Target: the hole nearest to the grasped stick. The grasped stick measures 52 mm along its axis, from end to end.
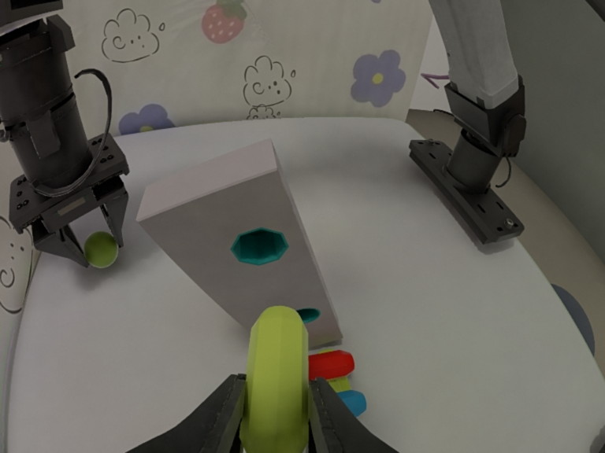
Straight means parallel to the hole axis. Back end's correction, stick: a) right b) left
a

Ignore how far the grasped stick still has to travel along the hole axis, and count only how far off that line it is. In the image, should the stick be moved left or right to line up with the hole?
Left

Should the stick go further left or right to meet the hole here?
left

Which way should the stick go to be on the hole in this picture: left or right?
left

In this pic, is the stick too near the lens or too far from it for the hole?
Too far

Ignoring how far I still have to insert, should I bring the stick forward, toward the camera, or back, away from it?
I should bring it forward.

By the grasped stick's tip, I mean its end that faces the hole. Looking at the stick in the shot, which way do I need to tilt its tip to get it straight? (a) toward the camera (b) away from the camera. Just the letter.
a

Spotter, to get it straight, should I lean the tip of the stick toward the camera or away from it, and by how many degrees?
Toward the camera, 7°

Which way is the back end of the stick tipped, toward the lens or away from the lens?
Toward the lens
